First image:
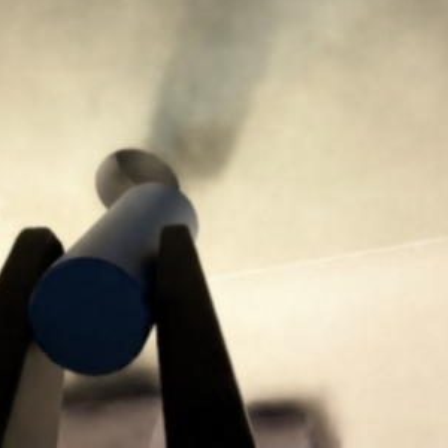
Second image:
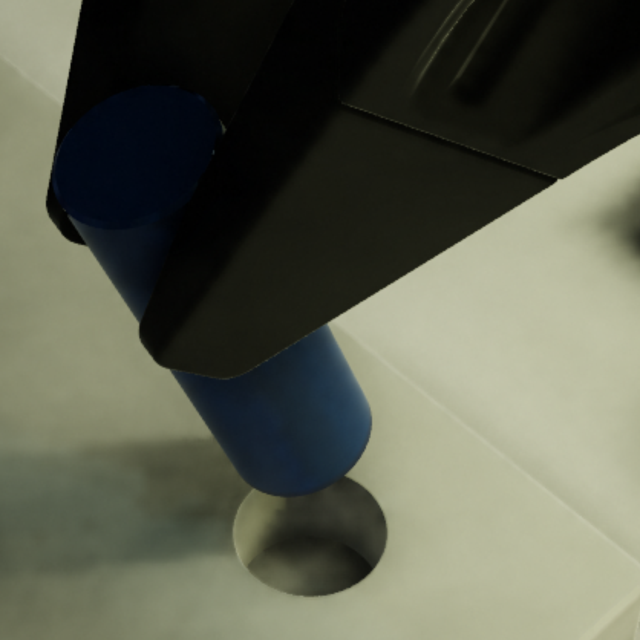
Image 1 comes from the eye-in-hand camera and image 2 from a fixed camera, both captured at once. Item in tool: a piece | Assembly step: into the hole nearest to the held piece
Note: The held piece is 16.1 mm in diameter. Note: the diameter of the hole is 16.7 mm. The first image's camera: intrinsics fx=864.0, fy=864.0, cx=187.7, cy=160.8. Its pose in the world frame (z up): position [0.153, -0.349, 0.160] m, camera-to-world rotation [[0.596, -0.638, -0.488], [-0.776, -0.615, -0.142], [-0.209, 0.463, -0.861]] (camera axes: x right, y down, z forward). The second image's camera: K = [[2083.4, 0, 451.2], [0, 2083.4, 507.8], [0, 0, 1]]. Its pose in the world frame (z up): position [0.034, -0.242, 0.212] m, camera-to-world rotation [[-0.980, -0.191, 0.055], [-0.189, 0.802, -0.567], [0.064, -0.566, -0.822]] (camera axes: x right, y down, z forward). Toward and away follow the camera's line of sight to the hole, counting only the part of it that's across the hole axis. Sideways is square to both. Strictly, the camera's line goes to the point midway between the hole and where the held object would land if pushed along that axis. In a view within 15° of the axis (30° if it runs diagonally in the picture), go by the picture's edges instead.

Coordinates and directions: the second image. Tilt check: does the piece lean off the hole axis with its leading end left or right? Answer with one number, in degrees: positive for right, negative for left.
+17.7
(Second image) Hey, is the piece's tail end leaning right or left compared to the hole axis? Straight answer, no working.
Left
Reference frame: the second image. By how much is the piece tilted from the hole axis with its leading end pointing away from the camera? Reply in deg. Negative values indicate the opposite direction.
+4.5
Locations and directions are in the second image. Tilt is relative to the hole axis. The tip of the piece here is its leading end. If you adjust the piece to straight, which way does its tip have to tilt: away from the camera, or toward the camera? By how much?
Toward the camera, 4.5 degrees
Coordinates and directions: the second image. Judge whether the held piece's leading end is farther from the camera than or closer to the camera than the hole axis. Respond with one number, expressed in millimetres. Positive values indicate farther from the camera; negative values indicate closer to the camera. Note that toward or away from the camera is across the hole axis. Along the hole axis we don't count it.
+6.1
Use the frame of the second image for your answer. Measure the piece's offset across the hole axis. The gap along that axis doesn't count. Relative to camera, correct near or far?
Near
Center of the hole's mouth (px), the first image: [137, 187]
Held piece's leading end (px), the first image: [155, 224]
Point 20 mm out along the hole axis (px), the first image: [107, 244]
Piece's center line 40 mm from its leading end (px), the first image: [104, 295]
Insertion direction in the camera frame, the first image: [0.21, -0.46, 0.86]
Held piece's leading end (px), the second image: [301, 434]
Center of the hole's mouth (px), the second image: [310, 530]
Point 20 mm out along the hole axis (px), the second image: [311, 422]
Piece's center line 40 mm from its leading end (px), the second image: [171, 214]
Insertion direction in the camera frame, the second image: [-0.06, 0.57, 0.82]
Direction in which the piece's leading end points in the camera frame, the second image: [0.24, 0.48, 0.84]
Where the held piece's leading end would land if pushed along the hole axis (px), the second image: [301, 485]
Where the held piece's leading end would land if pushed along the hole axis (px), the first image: [167, 198]
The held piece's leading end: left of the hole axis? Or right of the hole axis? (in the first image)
Right
